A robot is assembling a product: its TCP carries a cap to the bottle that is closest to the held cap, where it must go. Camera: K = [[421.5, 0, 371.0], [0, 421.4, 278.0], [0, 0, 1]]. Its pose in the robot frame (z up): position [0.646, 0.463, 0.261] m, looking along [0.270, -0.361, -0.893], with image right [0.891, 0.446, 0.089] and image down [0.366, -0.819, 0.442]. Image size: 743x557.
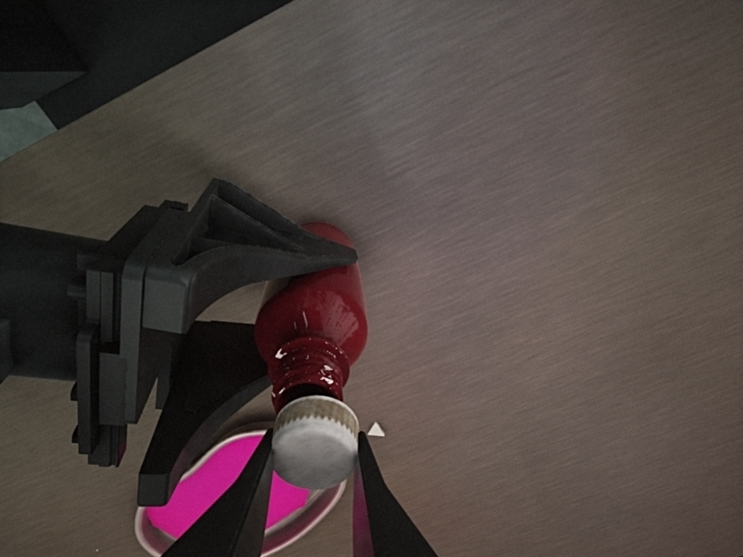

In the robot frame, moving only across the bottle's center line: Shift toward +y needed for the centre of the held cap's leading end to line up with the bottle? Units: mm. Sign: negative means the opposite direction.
2.6

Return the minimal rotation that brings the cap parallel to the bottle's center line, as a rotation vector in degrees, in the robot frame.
[0, 4, 0]

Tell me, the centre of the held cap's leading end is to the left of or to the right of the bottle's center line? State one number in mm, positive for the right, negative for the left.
4.1

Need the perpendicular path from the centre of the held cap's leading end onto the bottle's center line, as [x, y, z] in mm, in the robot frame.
[-5.4, 2.6, 0.0]

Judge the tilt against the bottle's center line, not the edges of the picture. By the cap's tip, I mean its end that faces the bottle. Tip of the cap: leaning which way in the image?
Right

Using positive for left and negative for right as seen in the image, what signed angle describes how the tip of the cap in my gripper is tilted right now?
-3.5°

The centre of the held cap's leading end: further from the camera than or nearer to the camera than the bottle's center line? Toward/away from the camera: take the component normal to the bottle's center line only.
further

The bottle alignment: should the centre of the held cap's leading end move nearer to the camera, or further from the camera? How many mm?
nearer, 4.3 mm
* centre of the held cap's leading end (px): (317, 427)
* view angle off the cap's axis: 44.7°
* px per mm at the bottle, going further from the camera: 2.1
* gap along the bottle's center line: 6.4 mm
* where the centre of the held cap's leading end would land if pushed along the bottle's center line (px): (317, 414)
